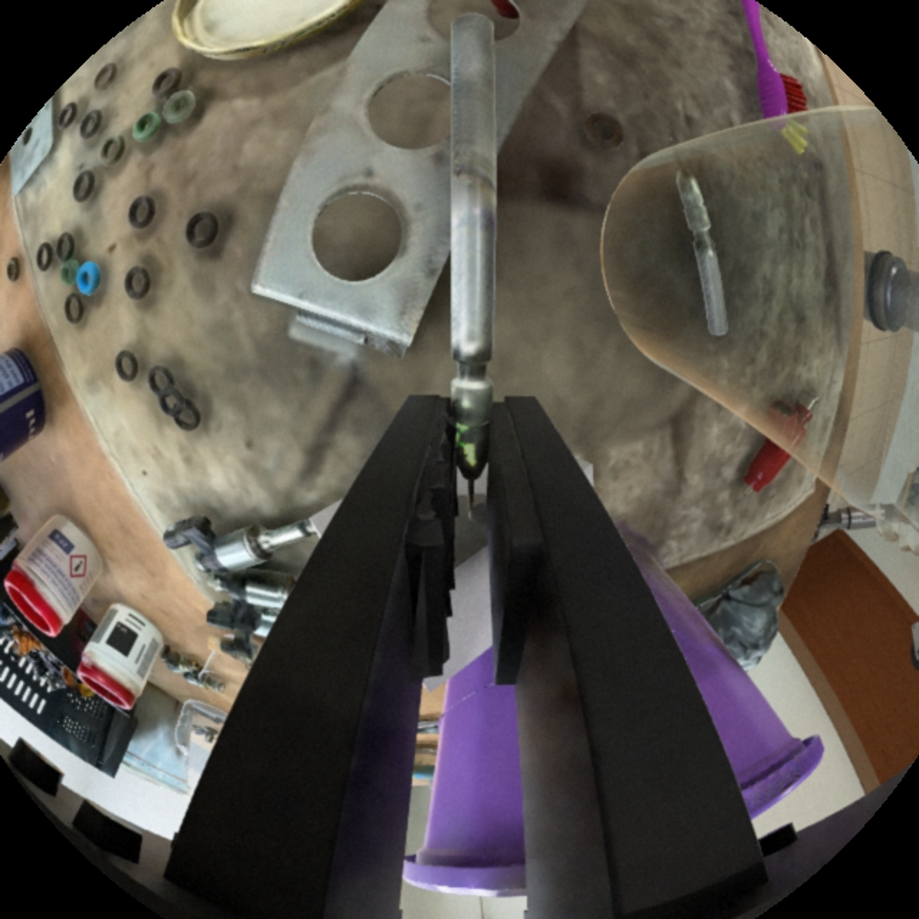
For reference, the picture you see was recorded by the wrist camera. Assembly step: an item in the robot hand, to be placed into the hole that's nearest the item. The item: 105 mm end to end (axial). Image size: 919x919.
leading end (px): [470, 518]
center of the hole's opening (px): [484, 512]
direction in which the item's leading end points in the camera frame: [0.00, 0.86, 0.50]
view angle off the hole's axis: 52°
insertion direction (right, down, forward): [0.22, 0.84, 0.50]
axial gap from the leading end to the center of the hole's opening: 3.0 mm
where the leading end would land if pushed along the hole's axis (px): [473, 528]
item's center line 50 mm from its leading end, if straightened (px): [411, 298]
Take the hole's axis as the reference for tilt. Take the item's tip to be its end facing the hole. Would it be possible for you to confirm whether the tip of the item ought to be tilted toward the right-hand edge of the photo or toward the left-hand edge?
It ought to be tilted toward the right-hand edge.
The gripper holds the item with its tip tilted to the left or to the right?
The tip is tilted to the left.
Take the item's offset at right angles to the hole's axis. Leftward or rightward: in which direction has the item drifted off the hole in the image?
Leftward
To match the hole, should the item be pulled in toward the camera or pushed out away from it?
Pushed out
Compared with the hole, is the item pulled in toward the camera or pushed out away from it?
Pulled in
